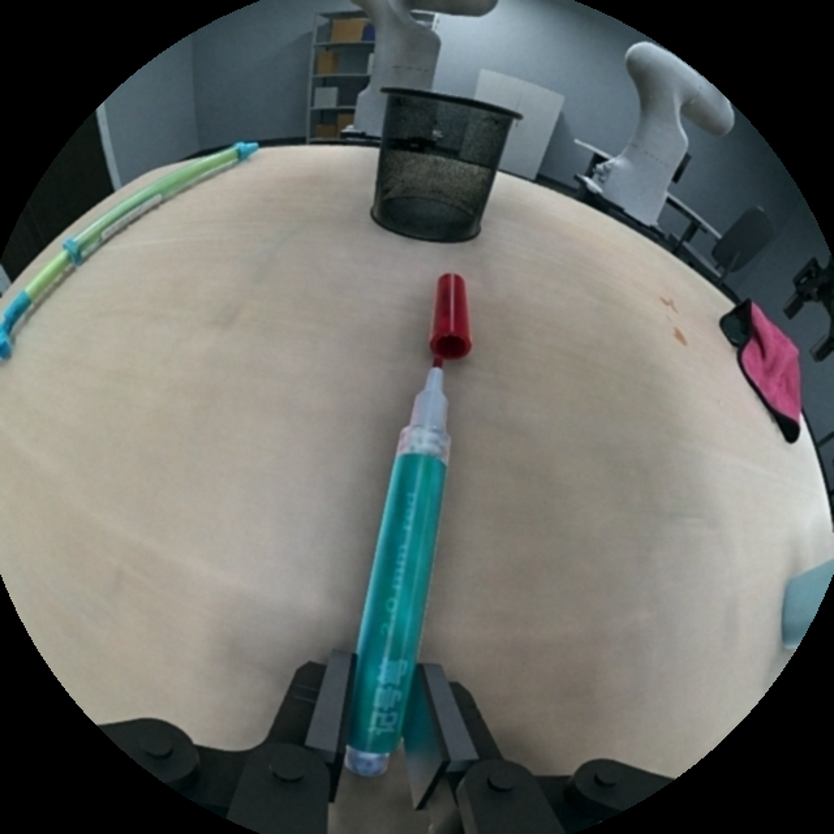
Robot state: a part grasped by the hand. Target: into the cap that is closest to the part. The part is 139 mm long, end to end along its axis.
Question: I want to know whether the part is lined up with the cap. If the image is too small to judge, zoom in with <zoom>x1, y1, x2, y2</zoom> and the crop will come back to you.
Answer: <zoom>390, 320, 530, 460</zoom>
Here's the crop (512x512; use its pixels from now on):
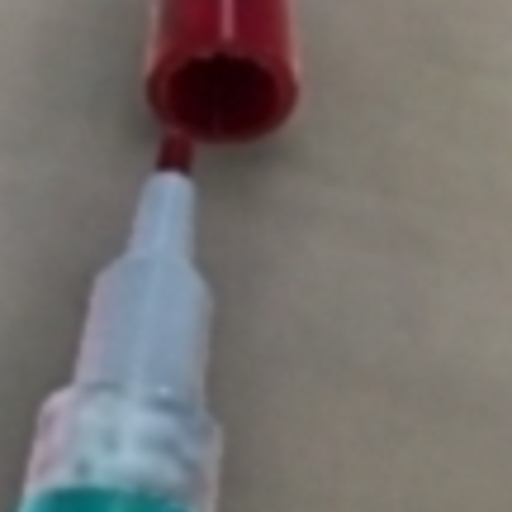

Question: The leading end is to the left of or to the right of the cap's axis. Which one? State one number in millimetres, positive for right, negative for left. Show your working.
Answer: Leading end at x=178, y=137, cap at x=221, y=95
Gap along the axis ≈ 6.8 mm
Pushed straight in, it lands at x=180, y=89
Its miss has a component of 41.1 px left
Scale that way ≈ 9.25 px/mm
Offset = 41.1 / 9.25 = 4.4 mm
So: -4.4

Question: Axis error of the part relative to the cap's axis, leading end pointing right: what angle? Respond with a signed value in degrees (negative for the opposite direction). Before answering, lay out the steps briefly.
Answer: Leading end at x=178, y=137
30 mm back along its center line: x=138, y=386
If it were straight, that would be at x=165, y=393
The difference has a component of 27.2 px left
At about 11.24 px/mm, that's 27.2 / 11.24 = 2.4 mm
Its rear end leans asin(2.4 / 30) = 5° that way, so its leading end points right
So: 5

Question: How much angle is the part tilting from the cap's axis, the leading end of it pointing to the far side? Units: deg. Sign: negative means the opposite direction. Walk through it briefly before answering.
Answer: If it were straight, the part would be seen about 48° from end-on
It's seen about 47° from end-on
Its rear end leans 48 - 47 = 1° to the near side, so its leading end points to the far side
So: 1

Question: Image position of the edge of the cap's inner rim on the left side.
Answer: x=164, y=93

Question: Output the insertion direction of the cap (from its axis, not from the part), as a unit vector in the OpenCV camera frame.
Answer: [0.08, -0.86, 0.50]

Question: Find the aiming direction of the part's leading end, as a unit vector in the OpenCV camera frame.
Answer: [0.16, -0.84, 0.52]

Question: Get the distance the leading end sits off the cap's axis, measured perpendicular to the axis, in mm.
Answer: 4.5 mm

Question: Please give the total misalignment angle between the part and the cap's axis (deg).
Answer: 5 deg
